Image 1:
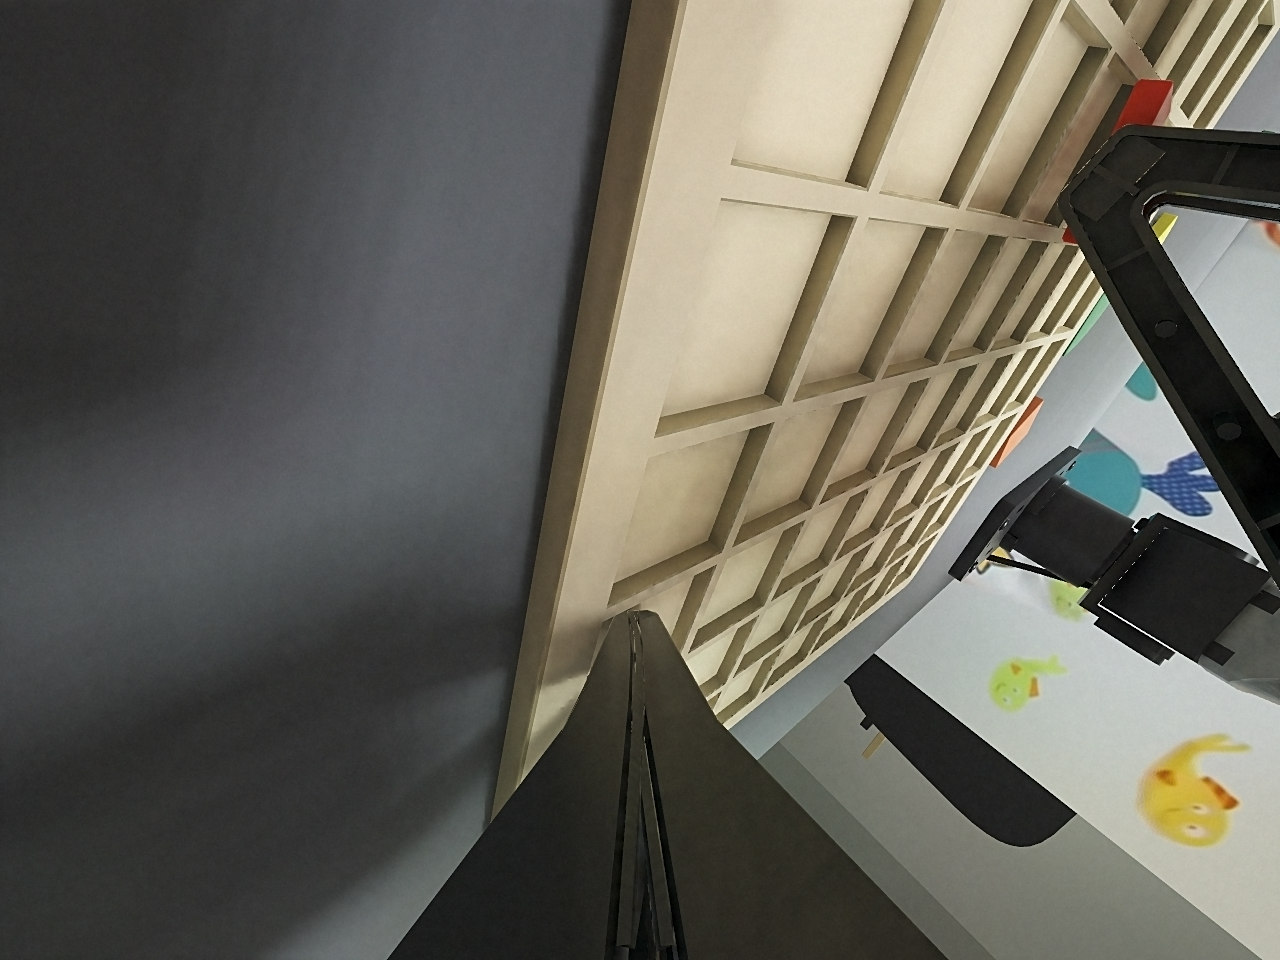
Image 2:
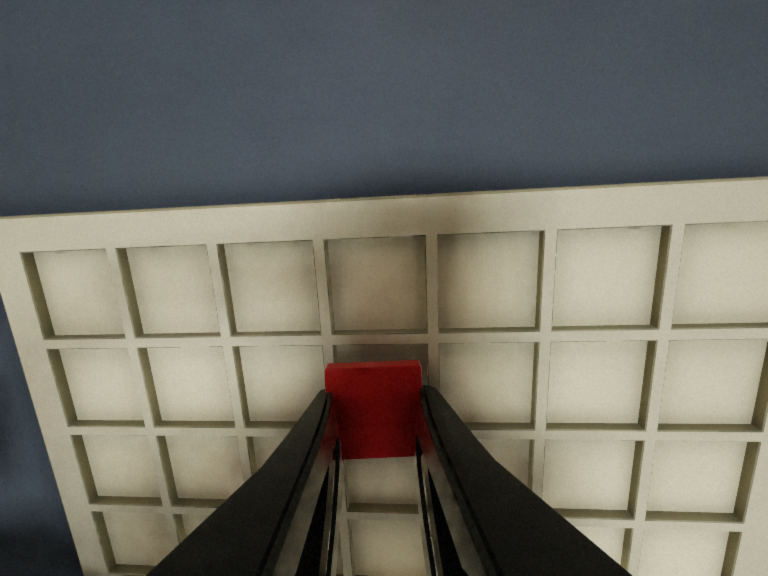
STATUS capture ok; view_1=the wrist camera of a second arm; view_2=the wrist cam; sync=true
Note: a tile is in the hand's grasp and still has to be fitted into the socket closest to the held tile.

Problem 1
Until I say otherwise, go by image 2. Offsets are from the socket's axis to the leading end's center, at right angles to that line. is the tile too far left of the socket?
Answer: yes
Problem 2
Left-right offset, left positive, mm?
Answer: 1.1 mm
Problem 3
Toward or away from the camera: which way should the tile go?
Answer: Toward the camera
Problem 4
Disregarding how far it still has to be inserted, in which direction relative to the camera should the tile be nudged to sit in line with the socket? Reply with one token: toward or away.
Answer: toward
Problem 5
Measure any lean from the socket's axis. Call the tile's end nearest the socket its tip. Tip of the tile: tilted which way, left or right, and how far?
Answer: 5.6° to the left
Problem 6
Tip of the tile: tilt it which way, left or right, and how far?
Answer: 5.6° to the right
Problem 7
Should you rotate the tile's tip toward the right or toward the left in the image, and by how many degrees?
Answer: Toward the right, 5.6°
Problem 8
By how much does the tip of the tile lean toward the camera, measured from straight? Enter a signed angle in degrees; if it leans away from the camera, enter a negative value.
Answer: -7.3°
